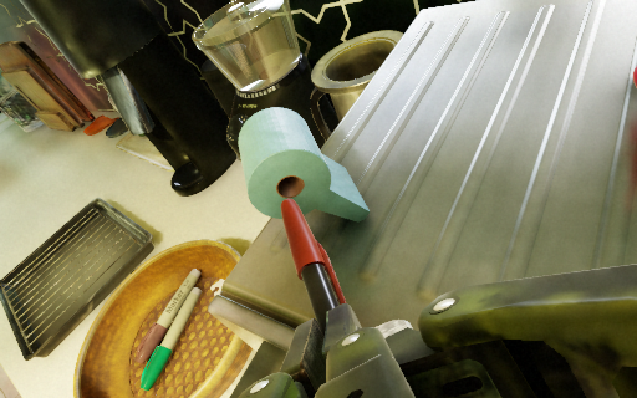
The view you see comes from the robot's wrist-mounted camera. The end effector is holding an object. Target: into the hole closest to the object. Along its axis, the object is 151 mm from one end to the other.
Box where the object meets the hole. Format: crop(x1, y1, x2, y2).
crop(200, 130, 340, 270)
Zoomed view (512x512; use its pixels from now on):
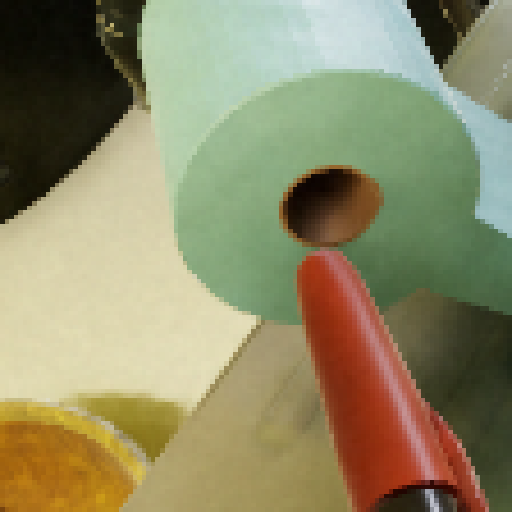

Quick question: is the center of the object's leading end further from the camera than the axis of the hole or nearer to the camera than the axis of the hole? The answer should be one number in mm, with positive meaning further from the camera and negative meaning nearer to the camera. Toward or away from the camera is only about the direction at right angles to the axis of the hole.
-1.6

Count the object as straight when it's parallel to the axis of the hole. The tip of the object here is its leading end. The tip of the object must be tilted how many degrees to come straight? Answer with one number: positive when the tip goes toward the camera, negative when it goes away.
-4.4°

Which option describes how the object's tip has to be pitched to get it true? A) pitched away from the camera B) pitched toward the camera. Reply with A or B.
A

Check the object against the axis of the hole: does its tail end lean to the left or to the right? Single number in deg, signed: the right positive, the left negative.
+1.8
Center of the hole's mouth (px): [331, 206]
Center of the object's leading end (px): [321, 269]
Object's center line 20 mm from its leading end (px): [367, 393]
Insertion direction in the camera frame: [-0.25, -0.60, 0.76]
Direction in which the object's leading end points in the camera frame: [-0.29, -0.65, 0.70]
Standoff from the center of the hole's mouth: 12.8 mm
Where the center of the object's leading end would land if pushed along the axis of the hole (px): [302, 205]
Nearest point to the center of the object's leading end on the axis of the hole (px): [352, 270]
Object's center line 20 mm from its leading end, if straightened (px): [358, 385]
